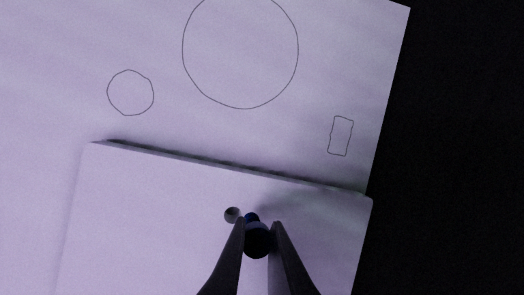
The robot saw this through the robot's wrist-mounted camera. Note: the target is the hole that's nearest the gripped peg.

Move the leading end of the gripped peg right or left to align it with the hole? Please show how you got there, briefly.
Leading end at (250, 219), hole at (233, 215)
Gap along the axis ≈ 9.3 mm
Pushed straight in, it lands at (249, 213)
Its miss has a component of 16.1 px right
Scale that way ≈ 1.96 px/mm
Offset = 16.1 / 1.96 = 8.2 mm
So: left
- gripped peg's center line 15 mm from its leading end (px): (254, 231)
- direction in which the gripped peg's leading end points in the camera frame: [-0.13, -0.05, 0.99]
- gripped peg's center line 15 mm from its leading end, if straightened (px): (254, 232)
